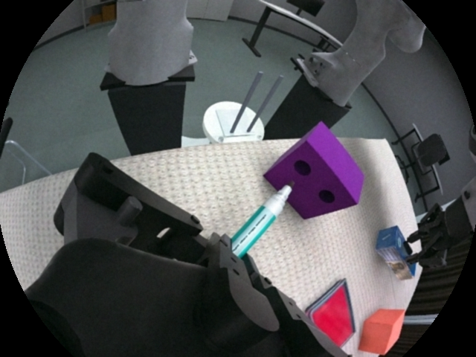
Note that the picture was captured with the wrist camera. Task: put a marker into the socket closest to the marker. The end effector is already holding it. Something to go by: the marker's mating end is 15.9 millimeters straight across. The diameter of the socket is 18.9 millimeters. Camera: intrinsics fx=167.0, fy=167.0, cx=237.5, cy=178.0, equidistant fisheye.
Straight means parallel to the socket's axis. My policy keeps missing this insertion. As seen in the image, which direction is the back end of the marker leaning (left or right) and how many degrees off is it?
Left, 3 degrees
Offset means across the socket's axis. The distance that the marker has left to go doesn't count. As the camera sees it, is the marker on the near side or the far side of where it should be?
the near side
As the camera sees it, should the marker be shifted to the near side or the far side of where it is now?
the far side
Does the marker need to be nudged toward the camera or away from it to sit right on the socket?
Away from it
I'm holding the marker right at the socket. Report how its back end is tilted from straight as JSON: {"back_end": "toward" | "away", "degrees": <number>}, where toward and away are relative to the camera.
{"back_end": "away", "degrees": 11}
